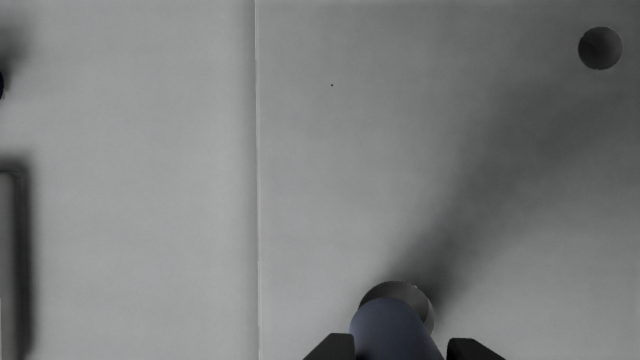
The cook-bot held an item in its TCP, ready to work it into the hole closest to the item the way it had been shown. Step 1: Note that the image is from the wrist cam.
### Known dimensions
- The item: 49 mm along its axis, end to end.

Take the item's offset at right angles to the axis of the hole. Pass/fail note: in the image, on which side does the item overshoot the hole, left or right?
Left
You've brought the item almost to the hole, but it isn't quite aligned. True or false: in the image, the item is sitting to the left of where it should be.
True
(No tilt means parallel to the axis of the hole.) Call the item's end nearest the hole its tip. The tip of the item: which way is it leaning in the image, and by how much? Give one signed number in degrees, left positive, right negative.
3.6°
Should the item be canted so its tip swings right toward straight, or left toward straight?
Right
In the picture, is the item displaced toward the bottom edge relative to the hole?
Yes
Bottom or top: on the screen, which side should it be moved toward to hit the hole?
top
